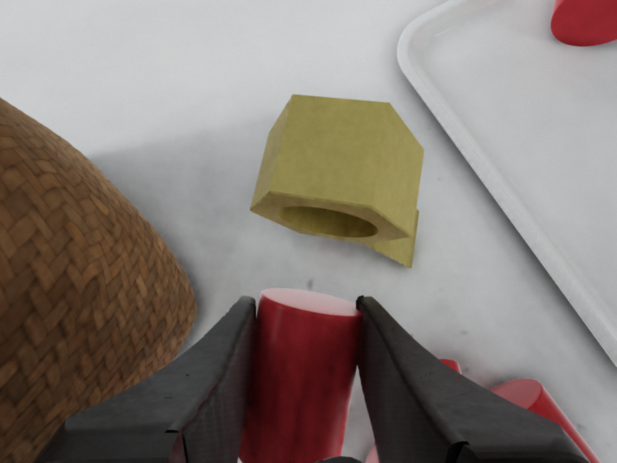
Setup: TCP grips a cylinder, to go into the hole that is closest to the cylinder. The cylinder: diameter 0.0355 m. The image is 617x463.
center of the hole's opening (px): (327, 223)
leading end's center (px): (313, 300)
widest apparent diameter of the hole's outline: 102 px
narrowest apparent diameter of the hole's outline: 25 px
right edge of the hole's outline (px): (377, 233)
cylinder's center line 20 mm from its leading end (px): (302, 359)
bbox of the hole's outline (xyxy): [277, 206, 378, 237]
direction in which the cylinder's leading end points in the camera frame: [0.18, -0.98, 0.01]
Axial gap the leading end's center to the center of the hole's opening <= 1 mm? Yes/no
no
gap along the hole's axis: 29 mm
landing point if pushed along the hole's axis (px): (329, 219)
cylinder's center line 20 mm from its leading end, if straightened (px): (301, 362)
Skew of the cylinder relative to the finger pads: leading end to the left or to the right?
right
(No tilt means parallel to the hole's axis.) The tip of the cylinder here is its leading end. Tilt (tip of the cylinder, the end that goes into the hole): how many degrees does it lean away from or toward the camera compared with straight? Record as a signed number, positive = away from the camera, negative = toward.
-11°
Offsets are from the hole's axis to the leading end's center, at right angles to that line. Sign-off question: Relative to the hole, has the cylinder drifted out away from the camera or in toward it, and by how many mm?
In toward the camera, 7 mm
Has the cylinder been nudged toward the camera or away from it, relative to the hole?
Toward it
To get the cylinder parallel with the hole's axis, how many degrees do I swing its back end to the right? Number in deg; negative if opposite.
-1
